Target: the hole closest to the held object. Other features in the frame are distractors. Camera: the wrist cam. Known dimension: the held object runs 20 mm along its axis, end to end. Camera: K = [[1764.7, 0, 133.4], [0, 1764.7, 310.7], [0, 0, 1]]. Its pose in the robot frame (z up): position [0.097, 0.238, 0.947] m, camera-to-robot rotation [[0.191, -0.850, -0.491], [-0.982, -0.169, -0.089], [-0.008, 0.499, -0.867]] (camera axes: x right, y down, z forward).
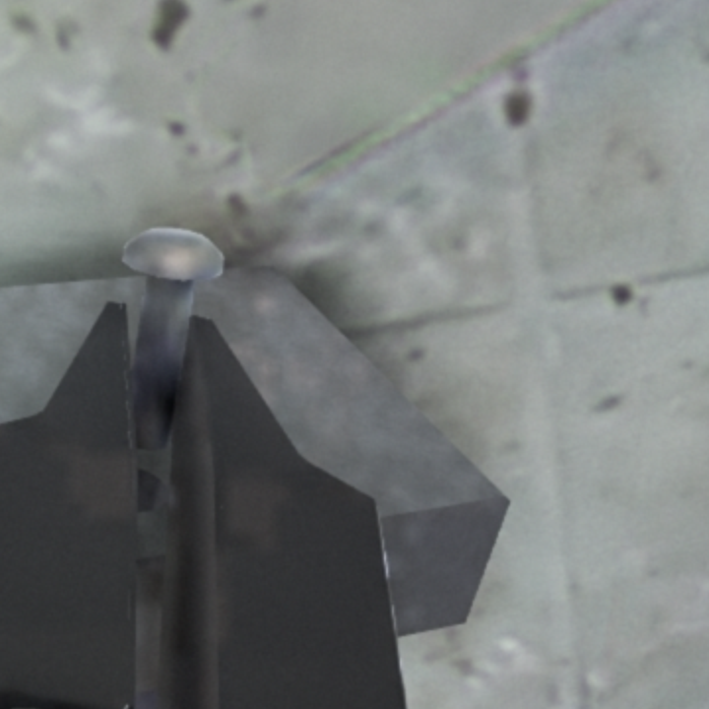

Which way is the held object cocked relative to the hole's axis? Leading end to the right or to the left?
Right
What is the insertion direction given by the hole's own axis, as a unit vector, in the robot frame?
[-1.00, 0.00, 0.00]
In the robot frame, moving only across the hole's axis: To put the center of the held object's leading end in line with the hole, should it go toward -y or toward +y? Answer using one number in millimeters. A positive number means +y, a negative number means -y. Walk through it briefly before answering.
Move to the right ≈ -0.3 mm, along [0.00, -0.99, 0.13]
Move further from the camera ≈ -5.2 mm, along [0.00, -0.13, -0.99]
y: -0.3 × -0.99 + -5.2 × -0.13 = 1.0 mm
Final answer: 1.0
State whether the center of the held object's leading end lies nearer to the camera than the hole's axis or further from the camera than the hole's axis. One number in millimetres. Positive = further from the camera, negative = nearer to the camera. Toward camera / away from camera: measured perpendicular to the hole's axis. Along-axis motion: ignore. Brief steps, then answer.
Leading end at (146, 440), hole at (131, 489)
Gap along the axis ≈ 2.2 mm
Pushed straight in, it lands at (142, 459)
Its miss has a component of 31.8 px further from the camera
Scale that way ≈ 6.14 px/mm
Offset = 31.8 / 6.14 = 5.2 mm
Final answer: 5.2
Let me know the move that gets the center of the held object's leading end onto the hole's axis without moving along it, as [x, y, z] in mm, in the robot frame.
[0.0, 1.0, 5.1]
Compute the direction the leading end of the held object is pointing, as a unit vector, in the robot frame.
[-0.99, -0.06, 0.16]
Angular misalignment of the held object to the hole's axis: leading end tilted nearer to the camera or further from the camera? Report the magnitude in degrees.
9 degrees nearer
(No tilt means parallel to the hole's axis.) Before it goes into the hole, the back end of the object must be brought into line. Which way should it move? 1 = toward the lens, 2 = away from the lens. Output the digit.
1
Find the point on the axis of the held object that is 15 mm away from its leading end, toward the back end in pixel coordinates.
(169, 290)
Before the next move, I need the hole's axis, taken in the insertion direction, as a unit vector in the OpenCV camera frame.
[-0.19, 0.85, 0.49]
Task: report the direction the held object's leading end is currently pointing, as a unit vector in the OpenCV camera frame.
[-0.13, 0.93, 0.35]
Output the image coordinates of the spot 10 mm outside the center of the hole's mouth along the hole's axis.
(152, 399)
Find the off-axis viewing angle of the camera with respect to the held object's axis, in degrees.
65
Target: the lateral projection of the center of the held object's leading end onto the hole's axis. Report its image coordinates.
(135, 470)
